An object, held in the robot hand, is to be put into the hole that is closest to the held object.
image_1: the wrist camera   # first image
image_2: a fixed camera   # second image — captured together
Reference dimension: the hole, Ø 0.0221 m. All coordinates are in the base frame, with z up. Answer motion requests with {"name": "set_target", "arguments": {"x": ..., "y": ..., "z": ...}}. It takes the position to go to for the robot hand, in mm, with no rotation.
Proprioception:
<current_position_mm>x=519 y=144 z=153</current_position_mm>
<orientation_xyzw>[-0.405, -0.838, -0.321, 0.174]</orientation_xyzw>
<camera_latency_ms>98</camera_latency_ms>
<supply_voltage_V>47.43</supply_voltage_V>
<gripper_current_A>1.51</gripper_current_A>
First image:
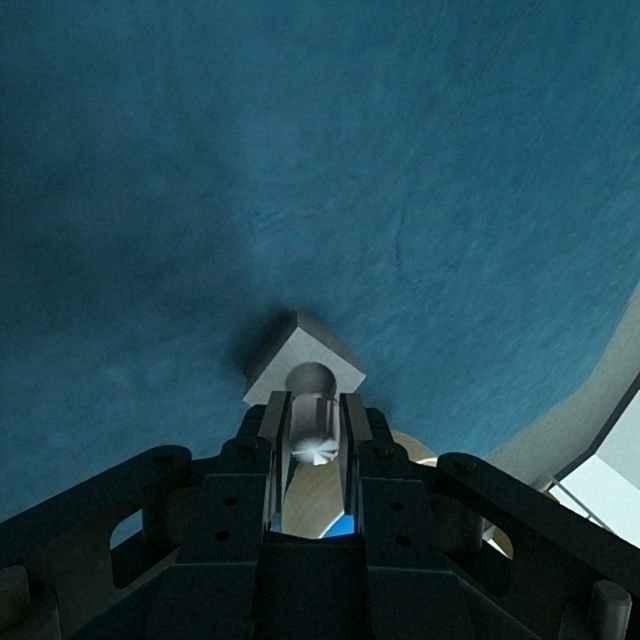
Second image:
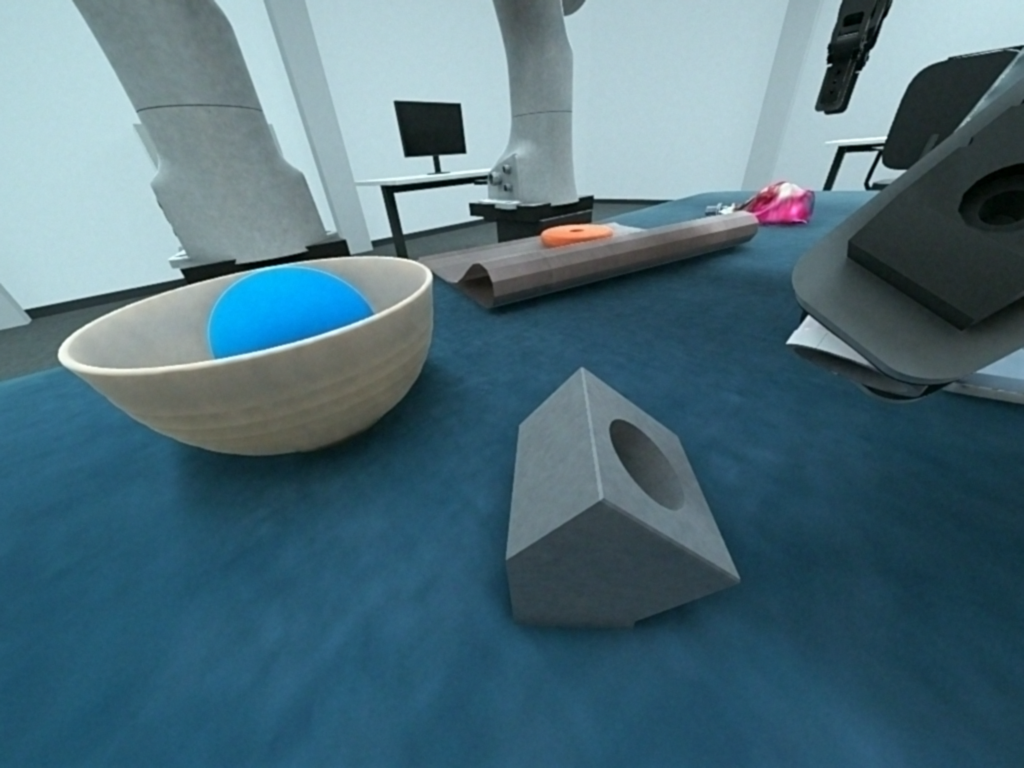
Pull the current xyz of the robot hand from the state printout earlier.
x=519 y=144 z=153
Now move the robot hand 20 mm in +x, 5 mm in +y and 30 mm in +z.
{"name": "set_target", "arguments": {"x": 539, "y": 149, "z": 183}}
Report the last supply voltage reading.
47.43 V
